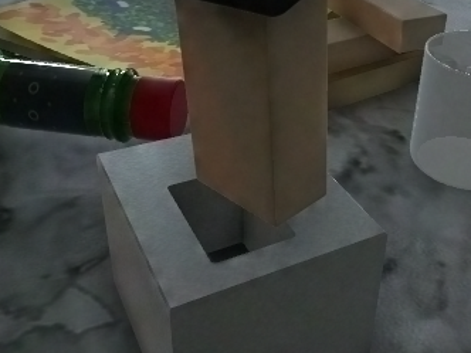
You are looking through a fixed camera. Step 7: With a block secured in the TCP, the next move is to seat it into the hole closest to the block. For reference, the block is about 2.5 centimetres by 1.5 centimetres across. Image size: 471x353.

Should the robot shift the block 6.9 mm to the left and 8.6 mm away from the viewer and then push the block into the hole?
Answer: No. Tilt the block's rear end 4 degrees to the right, pivoting on its bottom. Twist it 18 degrees clockwise, as seen from its rear end. Then make that move, and guide it straight in.
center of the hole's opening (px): [229, 210]
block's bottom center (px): [260, 187]
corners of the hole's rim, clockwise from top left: [166, 186], [242, 166], [297, 236], [212, 264]
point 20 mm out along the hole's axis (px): [228, 136]
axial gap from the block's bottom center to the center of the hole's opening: 12.6 mm
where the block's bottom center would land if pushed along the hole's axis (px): [259, 234]
